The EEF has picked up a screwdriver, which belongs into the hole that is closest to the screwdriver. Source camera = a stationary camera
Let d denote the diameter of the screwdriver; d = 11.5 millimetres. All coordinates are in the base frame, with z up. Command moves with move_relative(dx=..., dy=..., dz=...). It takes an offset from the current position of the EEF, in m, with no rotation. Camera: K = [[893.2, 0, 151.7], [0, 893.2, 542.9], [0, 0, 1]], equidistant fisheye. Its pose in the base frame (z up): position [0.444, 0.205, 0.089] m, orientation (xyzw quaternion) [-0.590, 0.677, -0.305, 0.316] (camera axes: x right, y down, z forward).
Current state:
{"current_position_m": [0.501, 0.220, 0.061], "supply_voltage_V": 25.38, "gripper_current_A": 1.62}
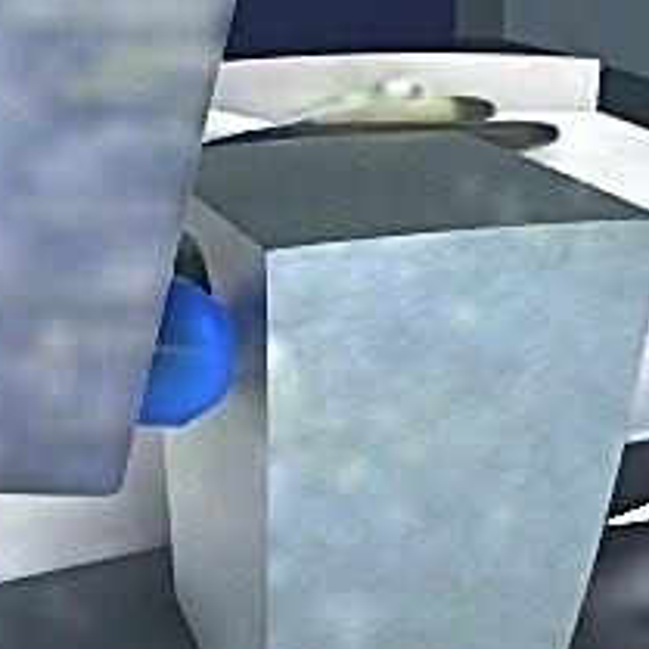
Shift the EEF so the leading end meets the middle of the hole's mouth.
move_relative(dx=0.010, dy=0.000, dz=0.000)
